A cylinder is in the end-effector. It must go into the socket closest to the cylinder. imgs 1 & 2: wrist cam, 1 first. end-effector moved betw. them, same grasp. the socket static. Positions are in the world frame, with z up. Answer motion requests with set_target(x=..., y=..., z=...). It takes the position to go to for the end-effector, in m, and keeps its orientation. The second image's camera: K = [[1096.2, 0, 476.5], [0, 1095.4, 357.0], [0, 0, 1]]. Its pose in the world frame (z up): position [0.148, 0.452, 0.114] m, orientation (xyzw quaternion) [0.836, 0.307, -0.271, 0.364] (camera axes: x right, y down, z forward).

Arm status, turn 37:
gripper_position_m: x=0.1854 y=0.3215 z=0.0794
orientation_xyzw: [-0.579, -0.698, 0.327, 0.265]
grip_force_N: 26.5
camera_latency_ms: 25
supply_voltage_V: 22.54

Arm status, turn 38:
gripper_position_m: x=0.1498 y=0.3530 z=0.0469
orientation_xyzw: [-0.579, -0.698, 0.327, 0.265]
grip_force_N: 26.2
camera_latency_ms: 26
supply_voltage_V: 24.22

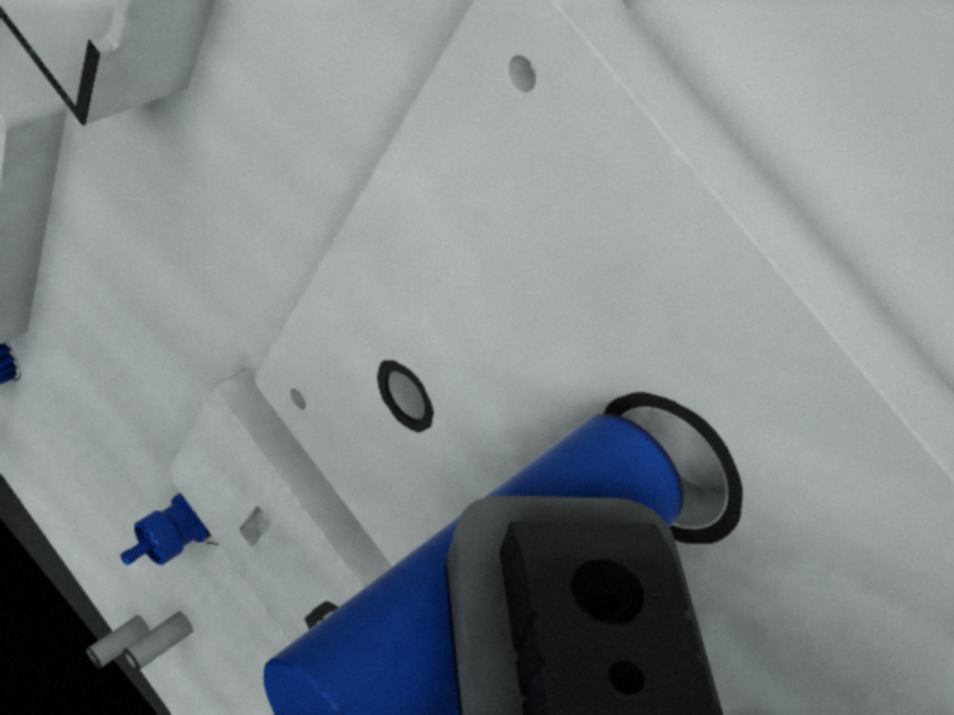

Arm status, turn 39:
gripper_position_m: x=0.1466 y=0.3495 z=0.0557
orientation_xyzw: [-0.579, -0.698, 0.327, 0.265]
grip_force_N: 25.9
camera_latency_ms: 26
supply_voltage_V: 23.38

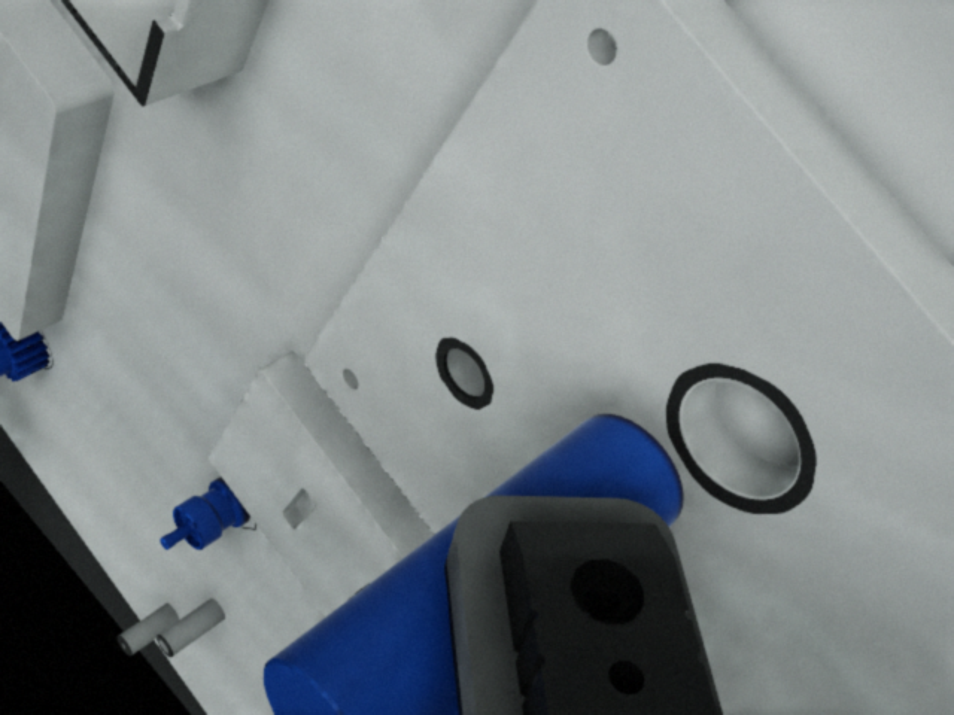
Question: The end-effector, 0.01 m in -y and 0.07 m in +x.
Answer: set_target(x=0.2166, y=0.3395, z=0.0557)
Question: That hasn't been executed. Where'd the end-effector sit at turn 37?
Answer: x=0.1854 y=0.3215 z=0.0794
